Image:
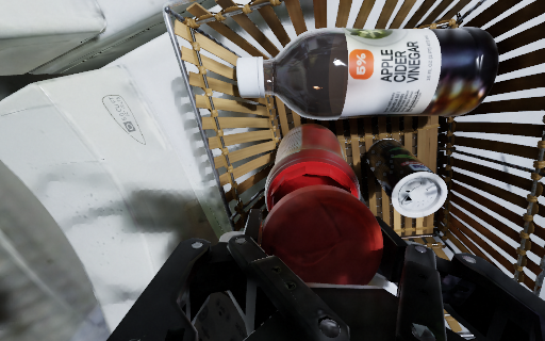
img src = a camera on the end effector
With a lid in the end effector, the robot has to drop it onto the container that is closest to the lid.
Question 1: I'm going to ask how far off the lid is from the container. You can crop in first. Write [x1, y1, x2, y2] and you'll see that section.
[220, 140, 420, 340]
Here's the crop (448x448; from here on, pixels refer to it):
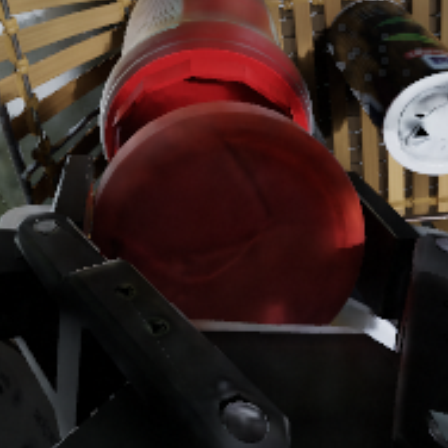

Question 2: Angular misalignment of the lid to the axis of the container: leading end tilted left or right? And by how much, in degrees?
8 degrees left

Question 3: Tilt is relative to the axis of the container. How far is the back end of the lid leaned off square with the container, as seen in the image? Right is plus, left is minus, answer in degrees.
8°

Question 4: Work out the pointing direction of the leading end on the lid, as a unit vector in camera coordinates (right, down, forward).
[0.01, -0.17, 0.99]

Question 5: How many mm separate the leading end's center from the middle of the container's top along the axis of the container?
26.8 mm

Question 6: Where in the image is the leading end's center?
x=219, y=224

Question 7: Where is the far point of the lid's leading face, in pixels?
x=229, y=339

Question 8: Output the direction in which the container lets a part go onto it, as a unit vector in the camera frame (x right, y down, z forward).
[0.12, -0.40, 0.91]

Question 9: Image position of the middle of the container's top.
x=205, y=161

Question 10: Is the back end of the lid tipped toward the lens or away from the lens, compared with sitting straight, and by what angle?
Toward the lens, 13°

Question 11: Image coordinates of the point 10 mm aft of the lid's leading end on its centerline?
x=226, y=243

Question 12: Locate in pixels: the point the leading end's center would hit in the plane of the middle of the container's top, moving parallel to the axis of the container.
x=215, y=166

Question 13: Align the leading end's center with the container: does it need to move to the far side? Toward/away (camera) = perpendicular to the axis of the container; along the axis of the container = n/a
no

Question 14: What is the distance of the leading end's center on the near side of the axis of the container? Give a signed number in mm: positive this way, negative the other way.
-2.0

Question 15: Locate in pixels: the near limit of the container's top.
x=199, y=72
